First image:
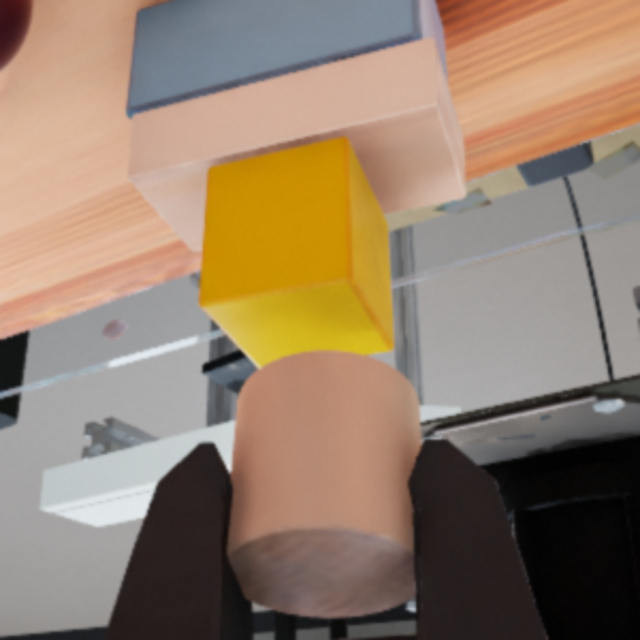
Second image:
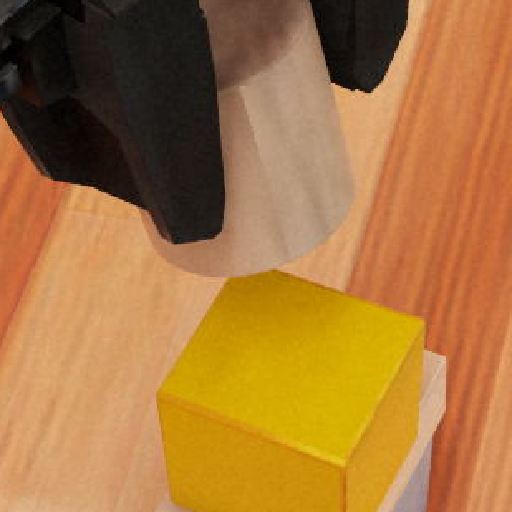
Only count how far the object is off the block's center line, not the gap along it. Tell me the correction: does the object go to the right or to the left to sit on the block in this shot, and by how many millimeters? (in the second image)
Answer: To the right, 4.8 millimeters

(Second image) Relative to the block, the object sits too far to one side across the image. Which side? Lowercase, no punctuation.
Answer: left

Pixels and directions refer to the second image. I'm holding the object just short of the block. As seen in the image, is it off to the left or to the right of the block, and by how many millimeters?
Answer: To the left, 4.8 mm

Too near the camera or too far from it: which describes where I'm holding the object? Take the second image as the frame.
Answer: Too far from it.

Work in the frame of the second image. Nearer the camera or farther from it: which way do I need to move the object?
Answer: Nearer the camera.

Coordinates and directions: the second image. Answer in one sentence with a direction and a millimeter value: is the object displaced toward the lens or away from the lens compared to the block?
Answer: It is displaced 11.3 mm away from the lens.

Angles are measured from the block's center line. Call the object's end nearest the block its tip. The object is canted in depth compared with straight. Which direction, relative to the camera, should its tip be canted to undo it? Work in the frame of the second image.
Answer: Away from the camera

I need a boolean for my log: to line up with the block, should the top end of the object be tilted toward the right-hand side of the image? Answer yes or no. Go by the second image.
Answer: yes

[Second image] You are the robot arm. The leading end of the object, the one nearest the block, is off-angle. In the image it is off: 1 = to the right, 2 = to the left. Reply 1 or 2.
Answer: 1
